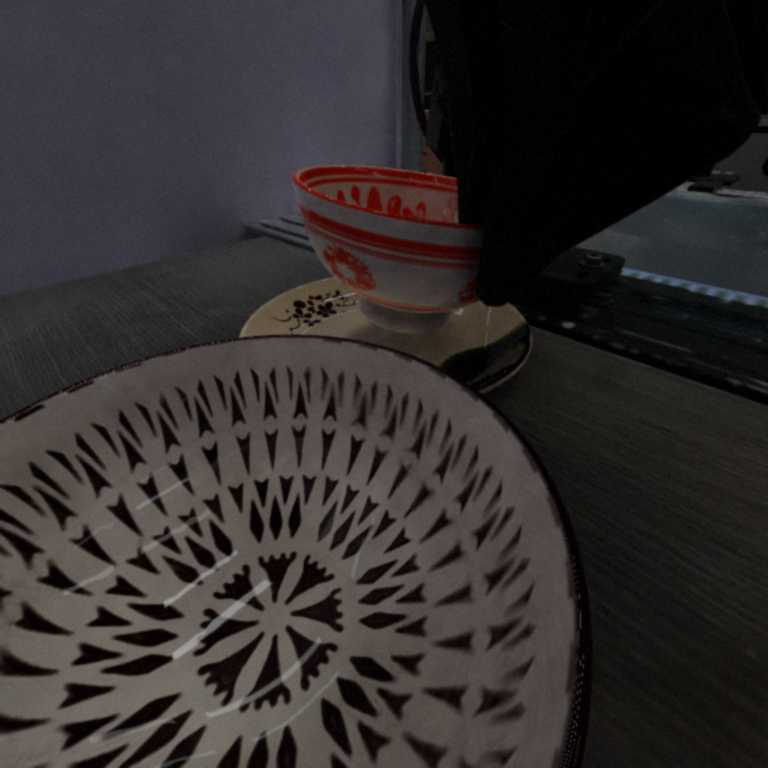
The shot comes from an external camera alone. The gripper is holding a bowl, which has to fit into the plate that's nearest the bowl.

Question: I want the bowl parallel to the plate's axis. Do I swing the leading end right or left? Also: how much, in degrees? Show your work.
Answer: Leading end at (404, 312)
50 mm back along its center line: (421, 213)
If it were straight, that would be at (405, 212)
The difference has a component of 15.4 px right
At about 2.19 px/mm, that's 15.4 / 2.19 = 7.0 mm
Its upper end leans asin(7.0 / 50) = 8° that way, so its leading end points left
Answer: right, 8°
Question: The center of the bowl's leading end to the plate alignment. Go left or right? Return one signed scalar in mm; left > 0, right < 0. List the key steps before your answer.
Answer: Leading end at (404, 312), plate at (383, 321)
Gap along the axis ≈ 4.3 mm
Pushed straight in, it lands at (404, 319)
Its miss has a component of 20.7 px right
Scale that way ≈ 1.85 px/mm
Offset = 20.7 / 1.85 = 11.2 mm
Answer: 11.2
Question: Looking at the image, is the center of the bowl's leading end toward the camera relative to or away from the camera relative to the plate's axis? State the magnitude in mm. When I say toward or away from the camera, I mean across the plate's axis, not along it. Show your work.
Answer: Leading end at (404, 312), plate at (383, 321)
Gap along the axis ≈ 4.3 mm
Pushed straight in, it lands at (404, 319)
Its miss has a component of 0.9 px away from the camera
Scale that way ≈ 0.83 px/mm
Offset = 0.9 / 0.83 = 1.1 mm
Answer: away, 1.1 mm
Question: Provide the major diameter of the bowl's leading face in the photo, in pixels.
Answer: 91 px
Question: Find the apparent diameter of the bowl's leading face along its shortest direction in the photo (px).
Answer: 39 px
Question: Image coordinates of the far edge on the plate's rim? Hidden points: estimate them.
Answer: (385, 273)
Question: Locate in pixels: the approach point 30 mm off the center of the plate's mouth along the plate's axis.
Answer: (382, 265)
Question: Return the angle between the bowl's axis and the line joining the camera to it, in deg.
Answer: 65°
